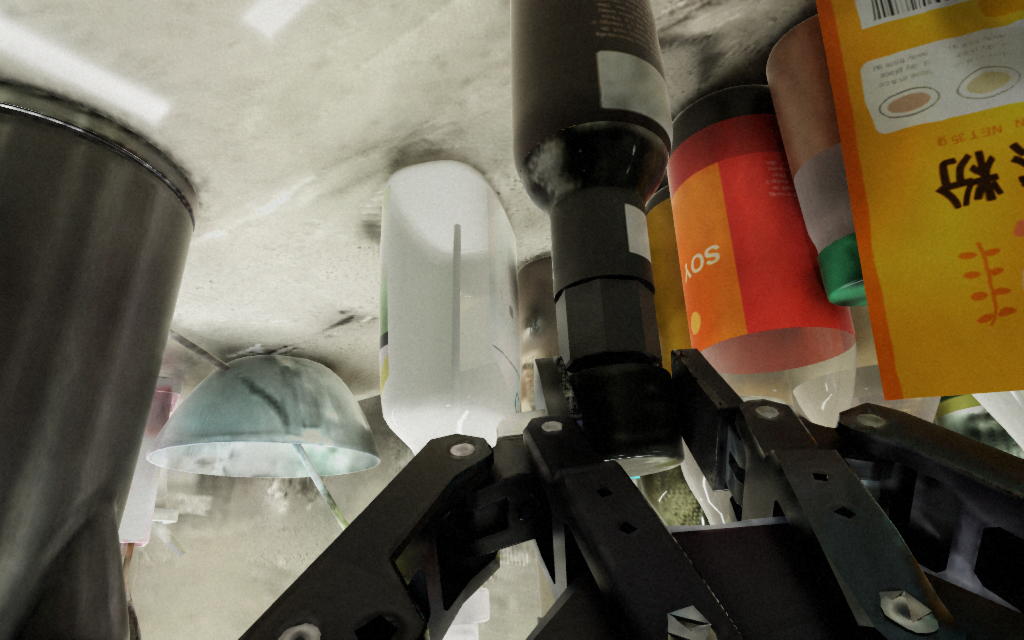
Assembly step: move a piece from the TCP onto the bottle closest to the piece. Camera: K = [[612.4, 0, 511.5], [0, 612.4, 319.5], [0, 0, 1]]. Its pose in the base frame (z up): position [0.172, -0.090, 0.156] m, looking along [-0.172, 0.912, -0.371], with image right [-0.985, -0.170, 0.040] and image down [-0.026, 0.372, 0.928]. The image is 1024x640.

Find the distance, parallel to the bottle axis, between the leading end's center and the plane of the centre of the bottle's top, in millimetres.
4 mm
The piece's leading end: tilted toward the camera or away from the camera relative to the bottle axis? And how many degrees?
away, 1°
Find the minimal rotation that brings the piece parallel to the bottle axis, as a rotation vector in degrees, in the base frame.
[-2, 2, 0]
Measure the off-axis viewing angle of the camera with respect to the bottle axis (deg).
73°
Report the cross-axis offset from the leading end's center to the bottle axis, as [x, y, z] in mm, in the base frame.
[1.2, -3.5, 0.0]
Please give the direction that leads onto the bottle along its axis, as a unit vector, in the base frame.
[0.00, 0.00, -1.00]
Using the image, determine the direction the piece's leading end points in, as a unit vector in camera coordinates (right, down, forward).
[-0.08, -0.91, 0.40]
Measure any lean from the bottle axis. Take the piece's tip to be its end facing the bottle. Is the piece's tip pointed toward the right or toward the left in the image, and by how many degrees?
Toward the left, 3°
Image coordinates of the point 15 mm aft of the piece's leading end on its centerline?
[619, 434]
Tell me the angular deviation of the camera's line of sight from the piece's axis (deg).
73°
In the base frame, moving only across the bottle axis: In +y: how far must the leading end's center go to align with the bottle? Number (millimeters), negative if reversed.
-3
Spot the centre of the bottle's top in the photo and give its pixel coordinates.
[610, 365]
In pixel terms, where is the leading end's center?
[611, 382]
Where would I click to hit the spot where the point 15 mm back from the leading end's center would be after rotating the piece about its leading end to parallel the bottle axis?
[617, 435]
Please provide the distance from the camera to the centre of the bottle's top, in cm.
17.6 cm
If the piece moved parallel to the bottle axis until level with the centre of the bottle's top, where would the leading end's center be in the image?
[610, 369]
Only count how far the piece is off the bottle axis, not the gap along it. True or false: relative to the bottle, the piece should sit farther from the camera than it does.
False
